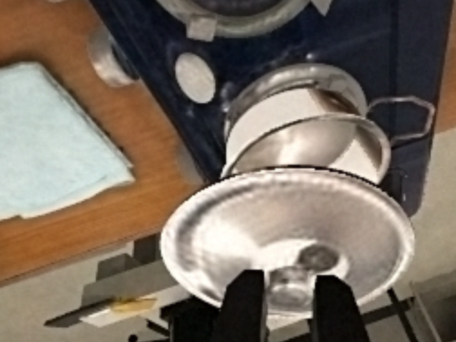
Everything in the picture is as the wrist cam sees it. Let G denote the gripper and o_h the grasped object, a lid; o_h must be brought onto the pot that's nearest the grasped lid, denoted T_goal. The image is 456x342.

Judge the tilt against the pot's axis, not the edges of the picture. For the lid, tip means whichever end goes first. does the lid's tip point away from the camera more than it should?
yes
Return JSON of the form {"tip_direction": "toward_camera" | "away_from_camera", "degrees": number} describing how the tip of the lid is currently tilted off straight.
{"tip_direction": "away_from_camera", "degrees": 10}
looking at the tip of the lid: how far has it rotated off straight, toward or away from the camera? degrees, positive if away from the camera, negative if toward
+10°
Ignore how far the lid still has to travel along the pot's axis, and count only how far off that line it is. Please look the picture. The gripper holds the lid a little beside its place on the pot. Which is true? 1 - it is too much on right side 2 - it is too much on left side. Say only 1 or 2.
2
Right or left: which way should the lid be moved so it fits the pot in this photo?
right
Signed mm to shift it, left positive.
-17.1 mm
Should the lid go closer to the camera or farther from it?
Farther
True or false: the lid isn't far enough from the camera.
True
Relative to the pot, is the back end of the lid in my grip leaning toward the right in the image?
No
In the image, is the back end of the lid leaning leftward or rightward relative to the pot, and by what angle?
Leftward, 12°
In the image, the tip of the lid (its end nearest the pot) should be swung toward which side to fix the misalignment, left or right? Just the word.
left
